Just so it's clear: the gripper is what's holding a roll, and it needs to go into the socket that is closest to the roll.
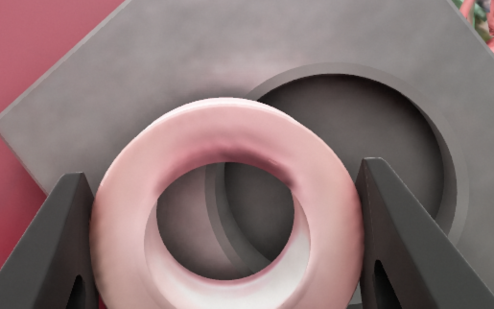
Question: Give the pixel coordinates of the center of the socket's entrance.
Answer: [331, 192]

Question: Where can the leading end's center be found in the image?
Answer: [225, 213]

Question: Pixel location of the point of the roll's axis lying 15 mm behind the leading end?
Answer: [227, 237]

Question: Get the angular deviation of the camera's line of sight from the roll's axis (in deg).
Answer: 15 deg

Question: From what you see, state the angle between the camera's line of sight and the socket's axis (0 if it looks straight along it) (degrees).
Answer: 15 deg

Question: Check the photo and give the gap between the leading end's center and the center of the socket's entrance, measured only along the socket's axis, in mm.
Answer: 5.6 mm

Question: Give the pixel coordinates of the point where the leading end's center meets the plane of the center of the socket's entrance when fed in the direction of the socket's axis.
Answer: [230, 205]

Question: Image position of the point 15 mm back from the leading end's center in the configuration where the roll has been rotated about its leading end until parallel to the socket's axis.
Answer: [210, 240]

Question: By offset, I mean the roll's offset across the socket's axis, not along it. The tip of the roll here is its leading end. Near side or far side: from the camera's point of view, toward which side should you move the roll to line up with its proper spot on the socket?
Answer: Near side

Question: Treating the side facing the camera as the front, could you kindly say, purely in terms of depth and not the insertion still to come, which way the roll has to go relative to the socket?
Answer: Toward the front

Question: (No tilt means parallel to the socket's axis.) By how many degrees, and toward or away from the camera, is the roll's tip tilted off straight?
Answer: 5 degrees, away from the camera.

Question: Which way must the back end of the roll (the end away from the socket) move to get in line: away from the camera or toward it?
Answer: Away from the camera

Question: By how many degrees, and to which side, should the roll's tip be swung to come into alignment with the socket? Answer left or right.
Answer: 10 degrees, right

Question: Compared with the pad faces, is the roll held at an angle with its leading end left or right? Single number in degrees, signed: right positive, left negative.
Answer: 0
